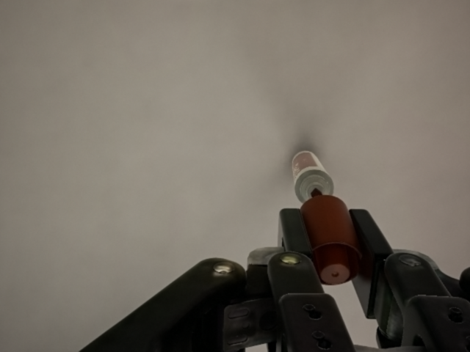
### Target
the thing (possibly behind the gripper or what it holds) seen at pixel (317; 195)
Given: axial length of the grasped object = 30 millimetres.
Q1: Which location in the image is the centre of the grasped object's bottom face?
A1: (323, 214)
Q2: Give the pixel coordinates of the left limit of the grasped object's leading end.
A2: (298, 214)
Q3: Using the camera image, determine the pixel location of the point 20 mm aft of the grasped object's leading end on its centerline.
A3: (330, 251)
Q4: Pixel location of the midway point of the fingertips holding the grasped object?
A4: (321, 233)
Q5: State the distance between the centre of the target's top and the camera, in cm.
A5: 19.7 cm
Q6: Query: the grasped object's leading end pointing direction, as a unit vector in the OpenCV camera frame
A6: [0.03, -0.55, 0.83]
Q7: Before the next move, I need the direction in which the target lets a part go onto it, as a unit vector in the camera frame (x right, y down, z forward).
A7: [0.10, -0.15, 0.98]
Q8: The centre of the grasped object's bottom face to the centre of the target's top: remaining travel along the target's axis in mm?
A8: Hard to tell from nearly end-on: about 11 to 31 mm. A look from the side would settle it.
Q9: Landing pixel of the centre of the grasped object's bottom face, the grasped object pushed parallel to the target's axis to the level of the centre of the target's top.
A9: (317, 199)
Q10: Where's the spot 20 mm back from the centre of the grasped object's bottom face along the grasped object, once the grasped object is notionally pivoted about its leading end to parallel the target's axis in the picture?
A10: (328, 228)
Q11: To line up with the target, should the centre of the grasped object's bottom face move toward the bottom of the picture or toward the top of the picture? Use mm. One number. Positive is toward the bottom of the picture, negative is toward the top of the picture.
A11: -1.6
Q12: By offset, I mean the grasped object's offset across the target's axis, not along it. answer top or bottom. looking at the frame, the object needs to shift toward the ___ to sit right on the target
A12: top
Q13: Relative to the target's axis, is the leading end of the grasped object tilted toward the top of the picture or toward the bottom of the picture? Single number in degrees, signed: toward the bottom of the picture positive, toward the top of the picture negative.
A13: -25
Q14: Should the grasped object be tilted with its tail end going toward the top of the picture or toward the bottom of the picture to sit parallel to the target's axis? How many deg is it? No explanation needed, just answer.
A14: Up, 25°
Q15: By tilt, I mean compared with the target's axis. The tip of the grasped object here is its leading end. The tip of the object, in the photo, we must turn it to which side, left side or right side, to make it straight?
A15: right
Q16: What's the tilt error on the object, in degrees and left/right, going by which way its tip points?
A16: 3° left
